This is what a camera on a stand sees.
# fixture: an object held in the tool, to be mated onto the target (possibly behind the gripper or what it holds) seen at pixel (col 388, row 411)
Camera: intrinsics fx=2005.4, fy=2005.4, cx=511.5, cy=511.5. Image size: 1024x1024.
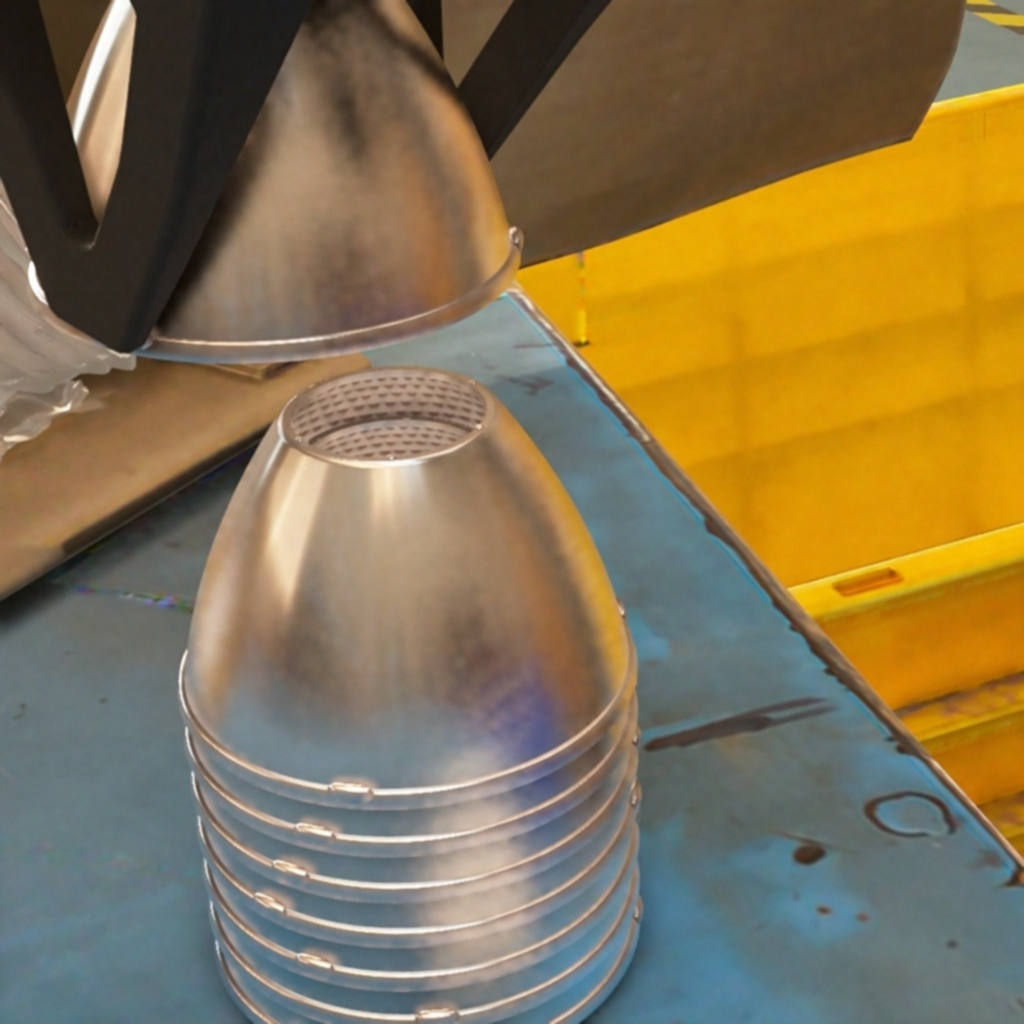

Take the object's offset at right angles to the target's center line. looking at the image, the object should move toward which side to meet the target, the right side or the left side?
the right side
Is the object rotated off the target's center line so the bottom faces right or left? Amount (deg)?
1 deg left
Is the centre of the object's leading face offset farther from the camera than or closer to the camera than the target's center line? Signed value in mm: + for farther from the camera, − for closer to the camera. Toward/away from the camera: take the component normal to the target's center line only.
14.0
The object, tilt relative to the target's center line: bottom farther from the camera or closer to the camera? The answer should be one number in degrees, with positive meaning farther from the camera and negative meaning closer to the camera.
-1
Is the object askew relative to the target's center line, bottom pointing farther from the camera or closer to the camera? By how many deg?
1 deg closer
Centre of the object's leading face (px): (276, 266)
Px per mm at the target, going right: 6.9
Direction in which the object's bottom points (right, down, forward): [0.02, 0.88, 0.47]
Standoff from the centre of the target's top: 18.2 mm
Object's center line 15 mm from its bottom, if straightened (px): (266, 168)
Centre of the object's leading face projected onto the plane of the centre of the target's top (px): (288, 379)
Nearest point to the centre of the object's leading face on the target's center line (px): (379, 295)
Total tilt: 2 deg
